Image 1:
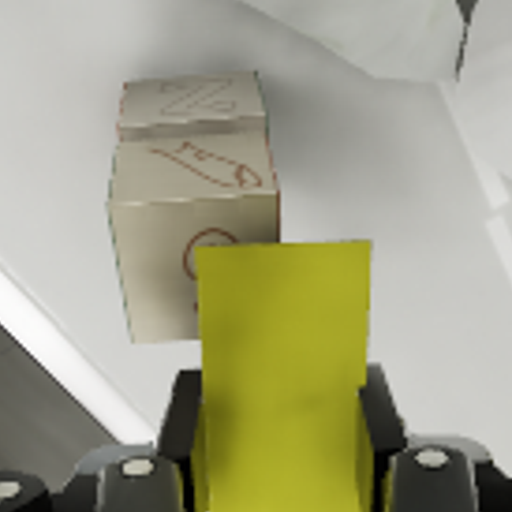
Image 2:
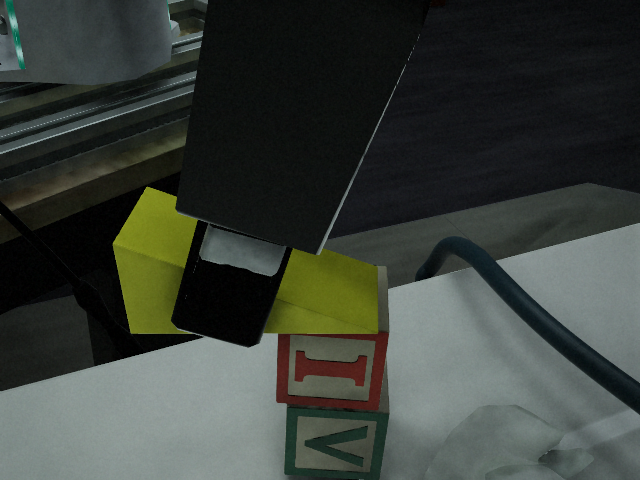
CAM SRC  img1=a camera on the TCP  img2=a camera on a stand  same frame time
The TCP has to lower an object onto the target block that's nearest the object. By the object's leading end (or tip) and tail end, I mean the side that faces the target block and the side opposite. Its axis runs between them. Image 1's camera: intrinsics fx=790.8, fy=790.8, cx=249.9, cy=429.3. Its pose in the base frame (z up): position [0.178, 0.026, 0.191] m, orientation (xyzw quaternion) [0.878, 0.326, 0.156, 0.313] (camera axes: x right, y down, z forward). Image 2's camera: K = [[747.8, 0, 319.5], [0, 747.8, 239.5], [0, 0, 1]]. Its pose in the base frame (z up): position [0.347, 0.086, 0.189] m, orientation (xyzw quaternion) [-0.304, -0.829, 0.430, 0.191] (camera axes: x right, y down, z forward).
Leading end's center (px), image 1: x=282, y=374
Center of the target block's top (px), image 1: x=200, y=274
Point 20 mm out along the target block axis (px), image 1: x=203, y=334
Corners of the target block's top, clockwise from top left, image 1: x=103, y=205, x=281, y=191, x=285, y=334, x=129, y=347
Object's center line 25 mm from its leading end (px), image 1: x=288, y=472
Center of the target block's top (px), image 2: x=335, y=292
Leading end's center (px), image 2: x=260, y=299
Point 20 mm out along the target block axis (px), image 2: x=341, y=233
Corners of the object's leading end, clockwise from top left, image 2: x=160, y=269, x=378, y=267, x=378, y=334, x=129, y=334
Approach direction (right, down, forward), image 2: [-0.05, 0.83, 0.56]
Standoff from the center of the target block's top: 6.9 mm
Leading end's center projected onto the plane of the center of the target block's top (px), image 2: x=260, y=319
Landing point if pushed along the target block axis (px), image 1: x=278, y=353

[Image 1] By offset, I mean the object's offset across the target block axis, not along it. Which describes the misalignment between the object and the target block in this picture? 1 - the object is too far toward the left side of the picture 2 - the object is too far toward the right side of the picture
2

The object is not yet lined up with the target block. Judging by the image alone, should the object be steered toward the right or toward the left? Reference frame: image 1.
Toward the left

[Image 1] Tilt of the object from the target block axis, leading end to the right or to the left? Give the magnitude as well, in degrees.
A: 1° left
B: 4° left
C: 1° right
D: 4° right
D

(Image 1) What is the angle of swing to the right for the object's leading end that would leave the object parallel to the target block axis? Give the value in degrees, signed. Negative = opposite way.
-4

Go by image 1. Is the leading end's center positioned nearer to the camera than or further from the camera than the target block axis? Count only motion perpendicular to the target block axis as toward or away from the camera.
Further

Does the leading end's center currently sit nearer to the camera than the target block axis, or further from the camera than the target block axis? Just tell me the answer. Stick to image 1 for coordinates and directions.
Further

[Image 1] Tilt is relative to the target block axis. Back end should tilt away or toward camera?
toward

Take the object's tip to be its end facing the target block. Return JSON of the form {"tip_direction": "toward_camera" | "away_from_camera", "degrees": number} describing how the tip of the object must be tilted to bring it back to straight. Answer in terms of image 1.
{"tip_direction": "away_from_camera", "degrees": 6}

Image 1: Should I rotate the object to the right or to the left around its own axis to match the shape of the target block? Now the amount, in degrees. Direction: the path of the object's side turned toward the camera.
Left, 1°

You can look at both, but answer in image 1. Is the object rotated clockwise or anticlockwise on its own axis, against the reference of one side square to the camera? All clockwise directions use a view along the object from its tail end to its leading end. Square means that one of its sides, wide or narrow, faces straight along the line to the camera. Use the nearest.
Clockwise

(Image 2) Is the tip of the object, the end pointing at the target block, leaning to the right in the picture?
Yes

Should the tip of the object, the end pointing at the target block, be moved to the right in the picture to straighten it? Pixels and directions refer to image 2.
No

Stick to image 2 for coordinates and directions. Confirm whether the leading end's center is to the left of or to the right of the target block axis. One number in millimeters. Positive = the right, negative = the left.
-20.1

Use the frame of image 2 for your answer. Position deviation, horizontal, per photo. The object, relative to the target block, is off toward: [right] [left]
Left
